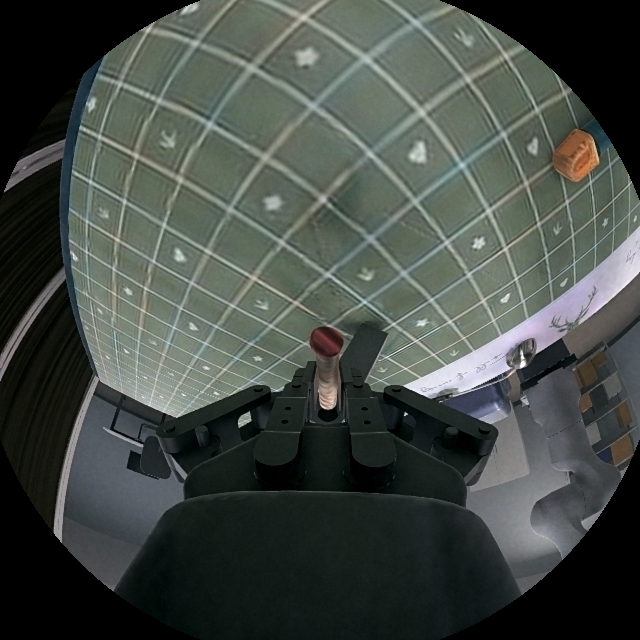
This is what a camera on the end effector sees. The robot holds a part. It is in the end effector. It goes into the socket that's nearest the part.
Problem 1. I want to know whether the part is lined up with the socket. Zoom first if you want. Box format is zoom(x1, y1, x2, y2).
zoom(270, 340, 370, 440)
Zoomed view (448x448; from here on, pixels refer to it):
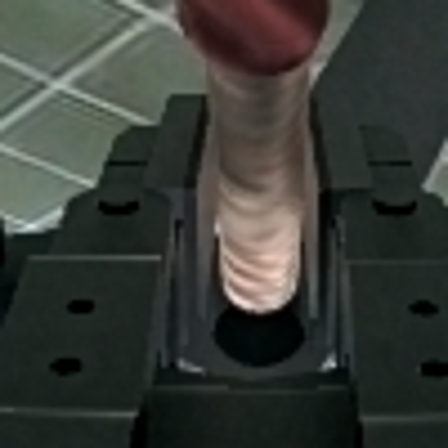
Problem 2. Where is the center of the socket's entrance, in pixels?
[259, 321]
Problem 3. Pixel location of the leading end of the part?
[260, 279]
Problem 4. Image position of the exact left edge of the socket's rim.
[209, 318]
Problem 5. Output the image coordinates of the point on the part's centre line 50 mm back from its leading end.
[259, 136]
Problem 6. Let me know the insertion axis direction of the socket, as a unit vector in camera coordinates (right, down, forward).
[0.01, 0.67, 0.75]
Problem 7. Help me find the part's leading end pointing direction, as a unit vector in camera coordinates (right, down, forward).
[0.03, 0.70, 0.71]
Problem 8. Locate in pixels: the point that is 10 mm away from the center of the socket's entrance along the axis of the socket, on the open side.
[260, 303]
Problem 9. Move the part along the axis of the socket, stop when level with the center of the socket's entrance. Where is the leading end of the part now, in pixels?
[259, 295]
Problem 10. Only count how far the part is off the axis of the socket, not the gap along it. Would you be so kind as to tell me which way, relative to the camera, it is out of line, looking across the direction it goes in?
Away from the camera
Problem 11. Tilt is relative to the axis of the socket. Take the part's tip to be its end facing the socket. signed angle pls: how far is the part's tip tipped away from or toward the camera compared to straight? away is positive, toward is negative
-3°
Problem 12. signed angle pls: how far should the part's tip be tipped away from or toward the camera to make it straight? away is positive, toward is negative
+3°
